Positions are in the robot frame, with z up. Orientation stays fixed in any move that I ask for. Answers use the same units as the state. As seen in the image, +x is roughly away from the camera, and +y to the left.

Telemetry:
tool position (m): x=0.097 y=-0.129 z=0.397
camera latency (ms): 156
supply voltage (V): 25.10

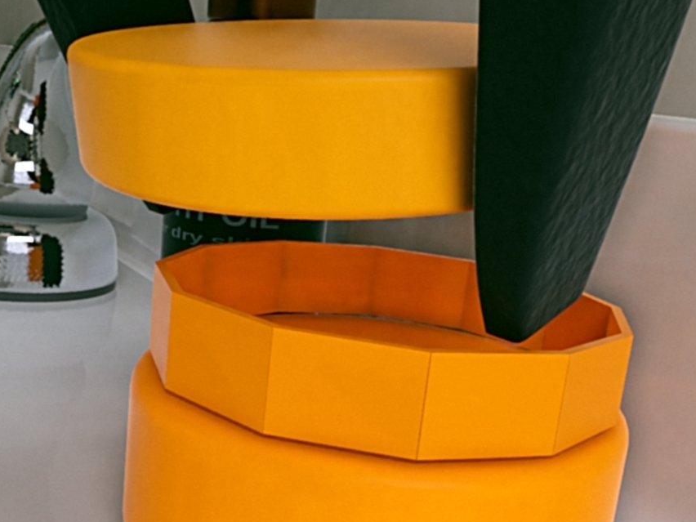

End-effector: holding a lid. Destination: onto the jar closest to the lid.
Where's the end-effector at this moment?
x=0.097 y=-0.129 z=0.397
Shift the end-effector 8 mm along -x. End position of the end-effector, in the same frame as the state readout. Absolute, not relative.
x=0.089 y=-0.129 z=0.397
